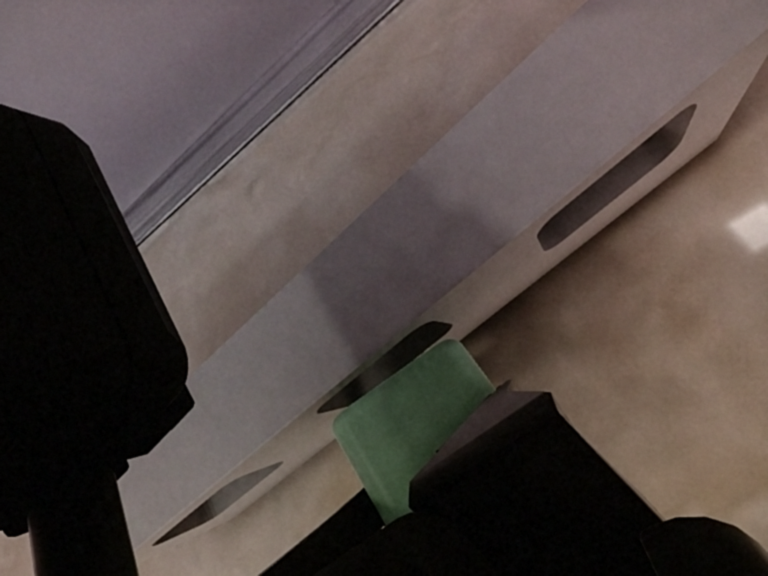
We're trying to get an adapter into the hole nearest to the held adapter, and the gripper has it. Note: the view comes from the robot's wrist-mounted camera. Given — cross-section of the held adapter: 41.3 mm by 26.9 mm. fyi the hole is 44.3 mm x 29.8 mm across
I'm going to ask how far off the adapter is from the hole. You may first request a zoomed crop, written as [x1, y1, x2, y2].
[250, 280, 490, 520]
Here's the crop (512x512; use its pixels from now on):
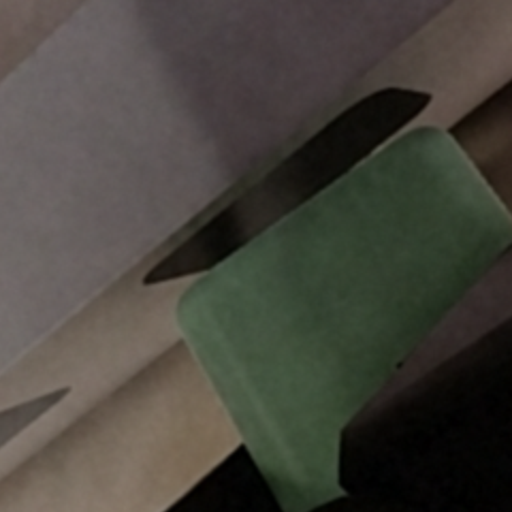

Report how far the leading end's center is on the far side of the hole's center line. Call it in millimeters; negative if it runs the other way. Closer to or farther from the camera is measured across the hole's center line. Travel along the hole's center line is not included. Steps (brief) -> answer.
Leading end at [312, 216], hole at [292, 187]
Gap along the axis ≈ 5.9 mm
Pushed straight in, it lands at [288, 180]
Its miss has a component of 8.8 px toward the camera
Scale that way ≈ 1.55 px/mm
Offset = 8.8 / 1.55 = 5.7 mm
=> -5.7

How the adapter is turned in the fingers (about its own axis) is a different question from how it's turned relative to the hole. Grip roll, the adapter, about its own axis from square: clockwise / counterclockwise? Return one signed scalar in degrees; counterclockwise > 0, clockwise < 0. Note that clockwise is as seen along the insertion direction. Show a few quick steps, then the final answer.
Across its leading end, its midline runs from [188, 303] to [434, 129]
Square in the fingers, that would run from [209, 299] to [424, 124]
So it's rolled about 20° clockwise
=> -20

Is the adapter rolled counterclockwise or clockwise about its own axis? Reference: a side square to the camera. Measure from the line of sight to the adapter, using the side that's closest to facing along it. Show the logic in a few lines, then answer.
Across its leading end, its midline runs from [188, 303] to [434, 129]
Square to the camera, that would run from [185, 303] to [434, 132]
So it's rolled about 5° counterclockwise
=> Counterclockwise

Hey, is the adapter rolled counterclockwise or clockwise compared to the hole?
Clockwise

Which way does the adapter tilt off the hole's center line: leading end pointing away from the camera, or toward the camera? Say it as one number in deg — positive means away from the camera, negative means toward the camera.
0

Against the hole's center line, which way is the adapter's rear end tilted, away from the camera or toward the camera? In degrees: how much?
0°

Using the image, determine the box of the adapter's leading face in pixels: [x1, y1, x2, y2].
[157, 109, 439, 305]

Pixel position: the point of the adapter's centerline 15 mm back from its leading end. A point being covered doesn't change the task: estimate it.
[377, 315]

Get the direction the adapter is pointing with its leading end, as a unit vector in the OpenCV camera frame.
[-0.54, -0.76, 0.36]

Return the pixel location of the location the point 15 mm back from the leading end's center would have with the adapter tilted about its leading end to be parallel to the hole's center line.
[377, 314]
